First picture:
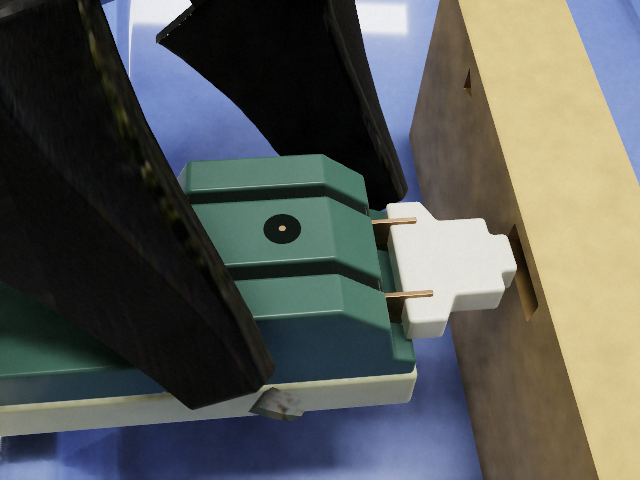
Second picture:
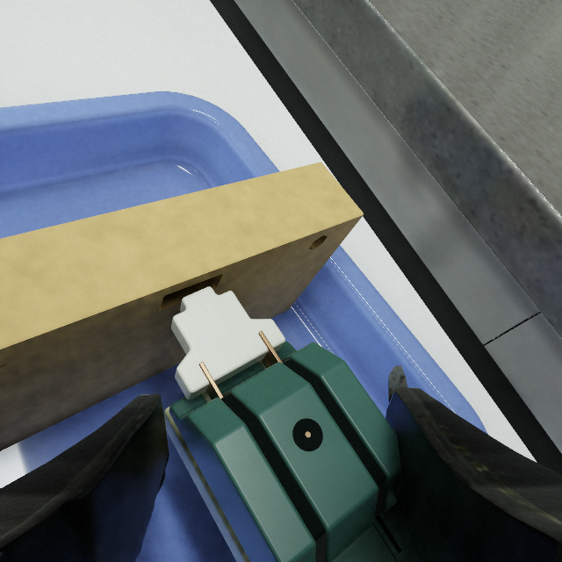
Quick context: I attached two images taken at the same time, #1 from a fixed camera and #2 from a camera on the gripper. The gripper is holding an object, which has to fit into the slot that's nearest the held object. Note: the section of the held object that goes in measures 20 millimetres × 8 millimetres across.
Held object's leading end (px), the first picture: (508, 261)
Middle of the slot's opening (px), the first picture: (520, 272)
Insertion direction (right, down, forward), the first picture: [0.99, -0.08, 0.09]
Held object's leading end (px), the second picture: (194, 297)
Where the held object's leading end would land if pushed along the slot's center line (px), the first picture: (522, 259)
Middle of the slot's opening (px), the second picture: (191, 292)
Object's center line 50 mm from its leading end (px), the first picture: (287, 276)
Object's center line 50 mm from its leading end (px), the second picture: (285, 445)

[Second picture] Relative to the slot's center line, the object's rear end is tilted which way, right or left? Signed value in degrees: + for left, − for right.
+1

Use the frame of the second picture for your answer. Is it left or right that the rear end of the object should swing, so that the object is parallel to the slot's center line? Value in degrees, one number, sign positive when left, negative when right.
-1
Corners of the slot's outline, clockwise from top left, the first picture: (514, 222), (538, 305), (526, 322), (504, 242)

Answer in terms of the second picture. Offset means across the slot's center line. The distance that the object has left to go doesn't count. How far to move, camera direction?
3.3 mm away from the camera.

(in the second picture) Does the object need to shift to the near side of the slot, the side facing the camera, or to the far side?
far
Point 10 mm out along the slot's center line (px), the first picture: (478, 275)
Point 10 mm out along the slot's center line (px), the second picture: (208, 317)
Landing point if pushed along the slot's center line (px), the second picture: (189, 288)

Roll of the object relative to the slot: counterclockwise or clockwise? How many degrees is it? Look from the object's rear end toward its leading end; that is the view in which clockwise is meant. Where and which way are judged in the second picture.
Counterclockwise, 7°

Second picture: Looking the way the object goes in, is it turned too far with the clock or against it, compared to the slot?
Against it

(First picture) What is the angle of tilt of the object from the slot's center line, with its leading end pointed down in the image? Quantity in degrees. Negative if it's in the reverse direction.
+1

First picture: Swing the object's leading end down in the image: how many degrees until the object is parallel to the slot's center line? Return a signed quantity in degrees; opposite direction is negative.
-1
